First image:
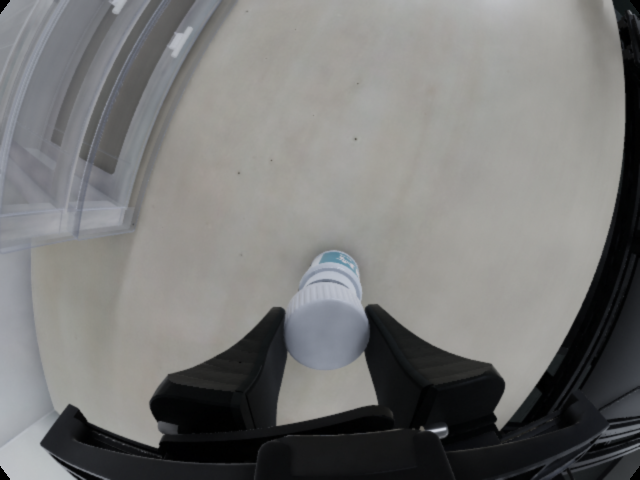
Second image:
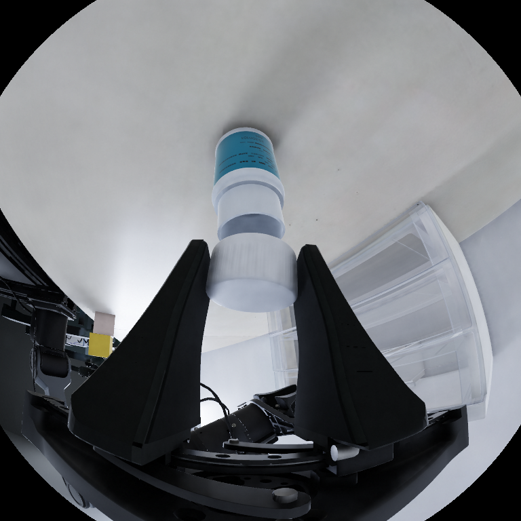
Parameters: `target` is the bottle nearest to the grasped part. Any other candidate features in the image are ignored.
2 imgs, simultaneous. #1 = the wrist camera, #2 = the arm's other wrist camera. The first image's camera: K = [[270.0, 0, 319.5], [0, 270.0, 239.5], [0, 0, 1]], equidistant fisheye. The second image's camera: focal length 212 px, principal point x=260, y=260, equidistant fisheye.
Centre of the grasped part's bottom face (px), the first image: x=324, y=317
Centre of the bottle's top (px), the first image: x=326, y=308
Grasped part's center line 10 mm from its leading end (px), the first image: x=325, y=328
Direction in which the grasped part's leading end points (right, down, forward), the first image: [-0.05, -0.20, 0.98]
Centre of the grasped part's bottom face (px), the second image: x=253, y=259
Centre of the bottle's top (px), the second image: x=251, y=233
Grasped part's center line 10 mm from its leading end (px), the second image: x=252, y=280
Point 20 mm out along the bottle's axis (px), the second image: x=255, y=274
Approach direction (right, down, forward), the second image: [-0.10, -0.88, 0.46]
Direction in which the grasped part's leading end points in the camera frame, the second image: [0.04, -0.84, 0.54]
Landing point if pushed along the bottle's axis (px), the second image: x=251, y=234
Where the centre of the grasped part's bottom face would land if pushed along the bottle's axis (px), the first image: x=326, y=307

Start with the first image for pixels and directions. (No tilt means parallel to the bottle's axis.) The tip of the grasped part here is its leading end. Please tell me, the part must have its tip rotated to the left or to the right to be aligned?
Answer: To the right.

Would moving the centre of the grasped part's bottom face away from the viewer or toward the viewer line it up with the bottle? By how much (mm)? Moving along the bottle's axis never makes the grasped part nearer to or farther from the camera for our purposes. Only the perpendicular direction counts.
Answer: 0.4 mm away

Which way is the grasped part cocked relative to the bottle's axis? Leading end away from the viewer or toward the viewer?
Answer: Toward

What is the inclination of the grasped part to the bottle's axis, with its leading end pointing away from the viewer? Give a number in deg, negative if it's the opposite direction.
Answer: -2.6

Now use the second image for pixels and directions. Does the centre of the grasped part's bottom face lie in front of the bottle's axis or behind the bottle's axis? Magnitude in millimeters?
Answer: 0.4 mm behind
